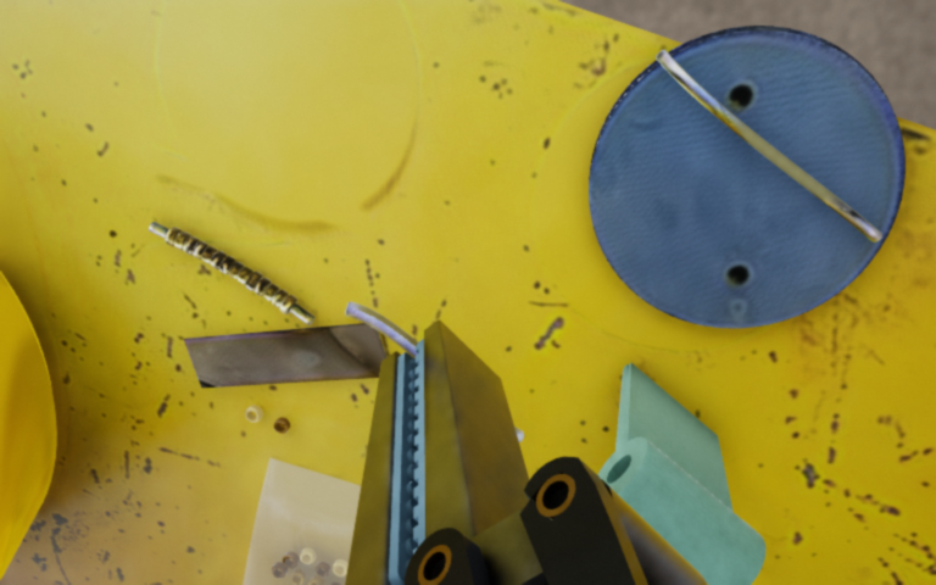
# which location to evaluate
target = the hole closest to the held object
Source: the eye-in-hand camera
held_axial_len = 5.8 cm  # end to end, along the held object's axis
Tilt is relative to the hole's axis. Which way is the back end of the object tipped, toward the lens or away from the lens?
Toward the lens
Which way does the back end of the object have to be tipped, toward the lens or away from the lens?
Away from the lens
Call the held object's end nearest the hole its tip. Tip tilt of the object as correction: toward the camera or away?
As correction, the tip should be tilted 22.9° toward the camera.
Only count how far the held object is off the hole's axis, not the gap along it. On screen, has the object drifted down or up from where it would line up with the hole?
Down
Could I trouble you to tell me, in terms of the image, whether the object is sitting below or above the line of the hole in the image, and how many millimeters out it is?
Below, 10.0 mm
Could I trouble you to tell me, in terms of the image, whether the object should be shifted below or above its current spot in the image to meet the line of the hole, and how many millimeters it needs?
Above, 10.0 mm
